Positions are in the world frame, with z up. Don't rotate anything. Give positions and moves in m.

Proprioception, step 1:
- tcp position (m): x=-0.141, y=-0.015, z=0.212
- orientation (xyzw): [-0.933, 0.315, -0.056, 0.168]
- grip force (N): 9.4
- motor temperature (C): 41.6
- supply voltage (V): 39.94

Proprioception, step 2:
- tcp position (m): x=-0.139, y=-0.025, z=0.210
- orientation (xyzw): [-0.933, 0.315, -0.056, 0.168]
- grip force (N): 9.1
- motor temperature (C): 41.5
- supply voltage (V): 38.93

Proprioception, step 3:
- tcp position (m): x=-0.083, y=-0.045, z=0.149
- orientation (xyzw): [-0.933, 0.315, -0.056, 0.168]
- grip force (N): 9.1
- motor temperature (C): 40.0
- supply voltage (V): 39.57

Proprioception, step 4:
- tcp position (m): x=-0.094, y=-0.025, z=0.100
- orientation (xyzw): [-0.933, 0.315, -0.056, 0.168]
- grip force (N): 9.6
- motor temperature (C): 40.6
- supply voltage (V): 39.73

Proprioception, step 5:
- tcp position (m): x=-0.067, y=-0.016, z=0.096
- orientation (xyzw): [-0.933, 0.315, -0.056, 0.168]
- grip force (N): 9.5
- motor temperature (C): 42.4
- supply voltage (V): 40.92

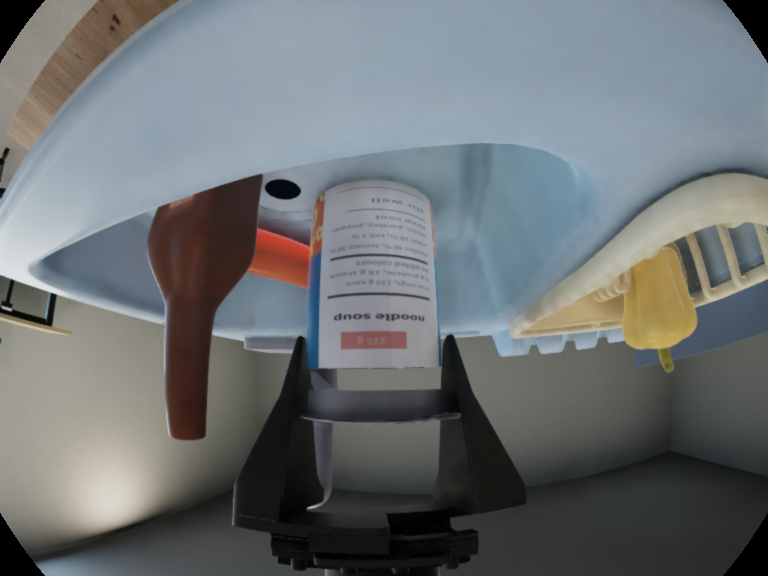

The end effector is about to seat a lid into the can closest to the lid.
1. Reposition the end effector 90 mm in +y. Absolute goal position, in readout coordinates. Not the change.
x=-0.067, y=0.074, z=0.096
